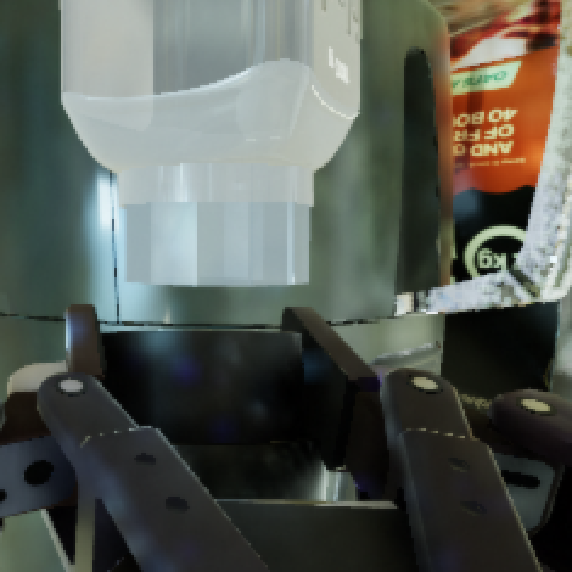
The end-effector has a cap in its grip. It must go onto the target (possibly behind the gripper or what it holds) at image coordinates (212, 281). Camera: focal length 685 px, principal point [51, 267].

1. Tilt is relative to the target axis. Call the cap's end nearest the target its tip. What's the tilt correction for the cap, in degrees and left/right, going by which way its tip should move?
2° right
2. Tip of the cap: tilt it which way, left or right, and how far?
2° to the right
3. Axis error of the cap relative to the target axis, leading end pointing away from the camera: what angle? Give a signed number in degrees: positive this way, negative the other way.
10
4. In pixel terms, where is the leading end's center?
[194, 333]
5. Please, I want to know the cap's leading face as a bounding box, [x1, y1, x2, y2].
[93, 327, 300, 338]
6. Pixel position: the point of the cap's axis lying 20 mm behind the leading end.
[196, 421]
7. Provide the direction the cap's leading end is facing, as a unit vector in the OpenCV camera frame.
[0.00, -0.99, 0.15]
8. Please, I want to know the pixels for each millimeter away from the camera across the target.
0.2
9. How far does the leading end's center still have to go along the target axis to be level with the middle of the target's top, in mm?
12 mm
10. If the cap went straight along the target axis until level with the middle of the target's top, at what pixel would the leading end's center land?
[194, 281]
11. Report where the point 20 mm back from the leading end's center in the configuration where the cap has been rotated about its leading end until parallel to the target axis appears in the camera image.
[193, 419]
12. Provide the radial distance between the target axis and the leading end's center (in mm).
4
